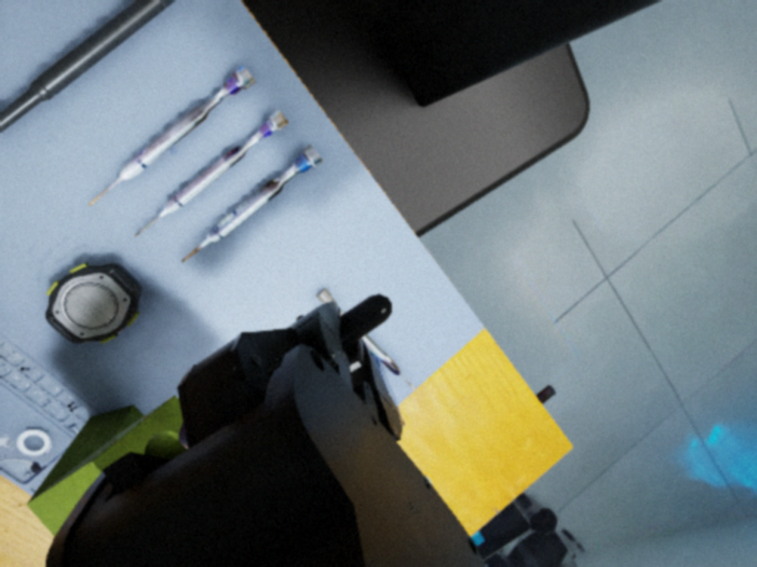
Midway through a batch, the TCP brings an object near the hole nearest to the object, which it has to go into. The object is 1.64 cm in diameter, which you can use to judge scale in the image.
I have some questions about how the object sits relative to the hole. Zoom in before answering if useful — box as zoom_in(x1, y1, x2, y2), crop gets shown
zoom_in(90, 380, 240, 530)
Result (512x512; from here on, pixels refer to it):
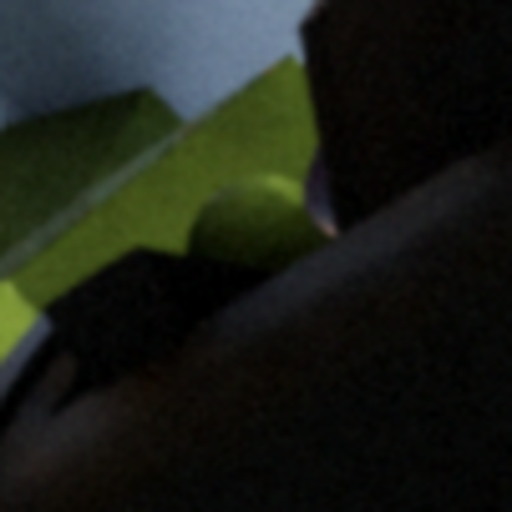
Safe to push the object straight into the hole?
No. Tilt the object's tail end 3° down in the image and 22° towards the camera, pivoting on its leading end. Shift the object 3 mm away from the camera. Then slide it straight in.
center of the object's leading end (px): [325, 206]
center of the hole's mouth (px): [268, 258]
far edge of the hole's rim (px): [334, 218]
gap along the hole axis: 18 mm
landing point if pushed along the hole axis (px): [241, 256]
